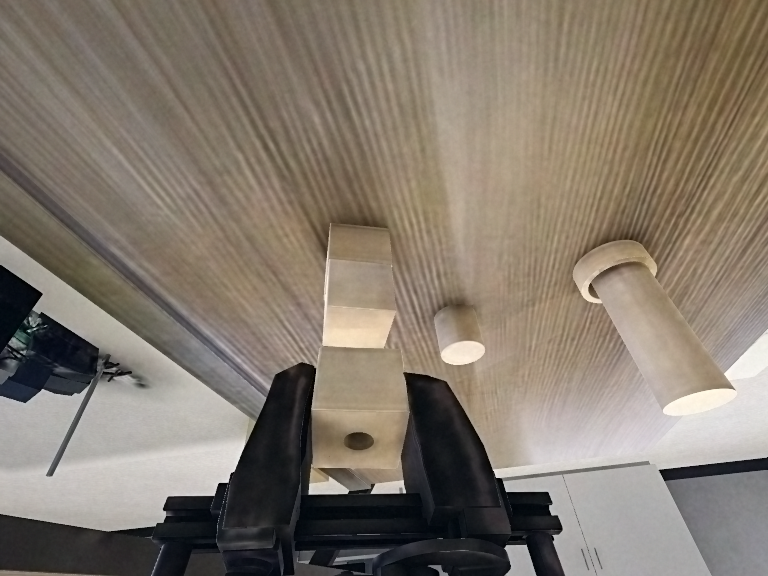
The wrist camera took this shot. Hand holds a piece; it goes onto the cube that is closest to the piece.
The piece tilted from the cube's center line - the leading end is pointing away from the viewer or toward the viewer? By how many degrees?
15 deg away

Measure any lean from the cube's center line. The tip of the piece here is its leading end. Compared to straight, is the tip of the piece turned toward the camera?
No

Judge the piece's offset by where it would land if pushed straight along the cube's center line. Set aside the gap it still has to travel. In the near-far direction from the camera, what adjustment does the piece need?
Move it farther from the camera.

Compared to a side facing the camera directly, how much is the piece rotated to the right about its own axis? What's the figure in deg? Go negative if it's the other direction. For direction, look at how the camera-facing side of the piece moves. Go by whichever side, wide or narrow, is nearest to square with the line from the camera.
4
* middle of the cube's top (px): (357, 330)
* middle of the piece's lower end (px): (358, 375)
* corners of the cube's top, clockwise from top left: (326, 306), (397, 311), (383, 349), (321, 346)
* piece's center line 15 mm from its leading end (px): (358, 408)
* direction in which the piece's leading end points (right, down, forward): [-0.05, -0.56, 0.83]
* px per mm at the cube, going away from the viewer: 1.3
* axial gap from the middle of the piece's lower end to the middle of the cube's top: 27.4 mm
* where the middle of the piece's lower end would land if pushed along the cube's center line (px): (357, 316)
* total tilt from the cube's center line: 15 deg
